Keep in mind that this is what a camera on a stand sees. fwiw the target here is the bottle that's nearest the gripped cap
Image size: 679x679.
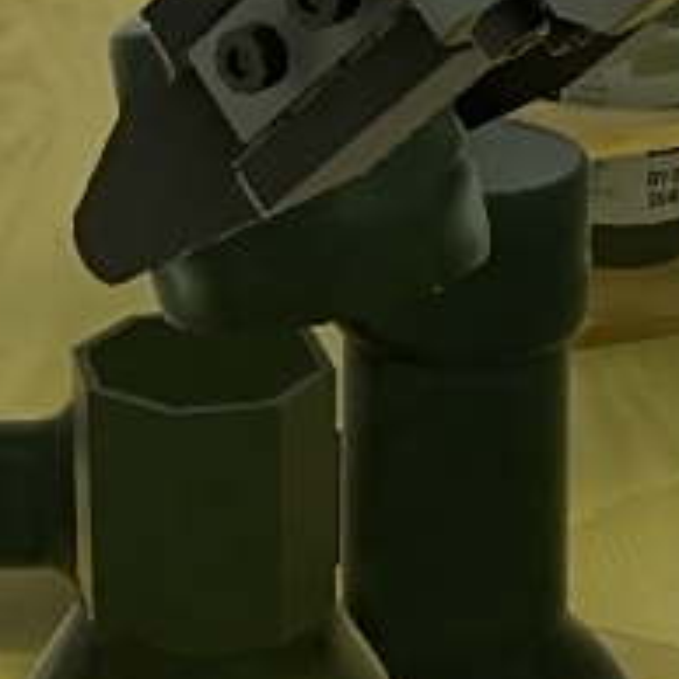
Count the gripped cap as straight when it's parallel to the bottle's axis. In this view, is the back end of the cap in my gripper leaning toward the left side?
Yes
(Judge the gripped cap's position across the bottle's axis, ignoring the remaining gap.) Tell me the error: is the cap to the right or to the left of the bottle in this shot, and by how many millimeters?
To the right, 12.2 millimeters
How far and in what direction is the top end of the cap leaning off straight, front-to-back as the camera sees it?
10° away from the camera
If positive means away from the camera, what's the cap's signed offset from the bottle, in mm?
-9.4 mm
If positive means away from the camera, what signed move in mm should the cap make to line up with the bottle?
+9.4 mm
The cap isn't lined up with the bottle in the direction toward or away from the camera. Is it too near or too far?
Too near
